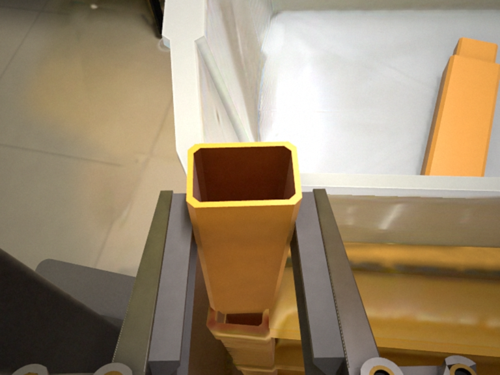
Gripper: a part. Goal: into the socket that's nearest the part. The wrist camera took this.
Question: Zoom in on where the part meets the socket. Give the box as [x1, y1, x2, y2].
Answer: [190, 240, 310, 360]
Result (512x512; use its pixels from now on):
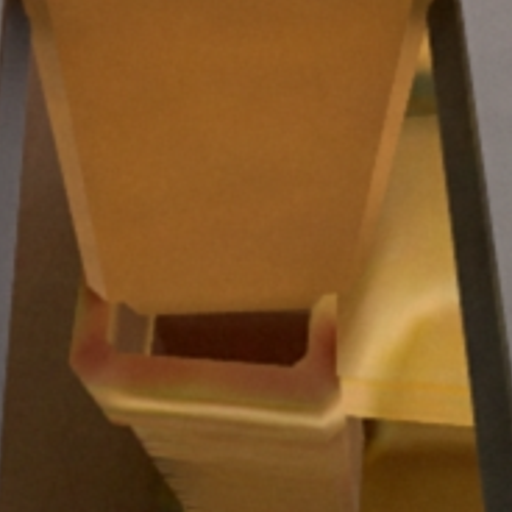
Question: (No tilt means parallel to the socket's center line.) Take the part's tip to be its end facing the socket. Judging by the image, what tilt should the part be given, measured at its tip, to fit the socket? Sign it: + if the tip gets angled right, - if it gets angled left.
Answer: 5°
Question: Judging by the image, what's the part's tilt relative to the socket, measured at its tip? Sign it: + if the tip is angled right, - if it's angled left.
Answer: -5°
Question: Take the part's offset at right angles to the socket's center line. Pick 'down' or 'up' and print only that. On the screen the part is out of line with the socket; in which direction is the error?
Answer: up
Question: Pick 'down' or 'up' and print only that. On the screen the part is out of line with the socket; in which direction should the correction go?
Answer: down
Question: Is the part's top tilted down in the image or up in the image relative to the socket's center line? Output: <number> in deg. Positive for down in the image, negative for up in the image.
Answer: 0
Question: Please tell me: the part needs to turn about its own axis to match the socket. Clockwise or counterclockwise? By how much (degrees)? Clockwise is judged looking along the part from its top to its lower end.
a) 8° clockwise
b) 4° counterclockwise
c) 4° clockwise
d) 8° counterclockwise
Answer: a
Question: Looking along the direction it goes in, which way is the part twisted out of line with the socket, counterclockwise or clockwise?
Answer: It's twisted 8° counterclockwise out of line.
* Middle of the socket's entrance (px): [211, 295]
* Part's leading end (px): [223, 251]
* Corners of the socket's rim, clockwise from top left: [119, 224], [317, 239], [307, 369], [103, 352]
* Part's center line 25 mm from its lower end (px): [224, 196]
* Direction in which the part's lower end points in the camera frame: [-0.02, 0.48, 0.88]
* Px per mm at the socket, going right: 7.4
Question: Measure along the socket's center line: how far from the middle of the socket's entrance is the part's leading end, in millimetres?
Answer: Hard to tell when looking along the axis: about 0 to 13 mm. A look from the side would settle it.
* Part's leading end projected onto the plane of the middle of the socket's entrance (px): [227, 263]
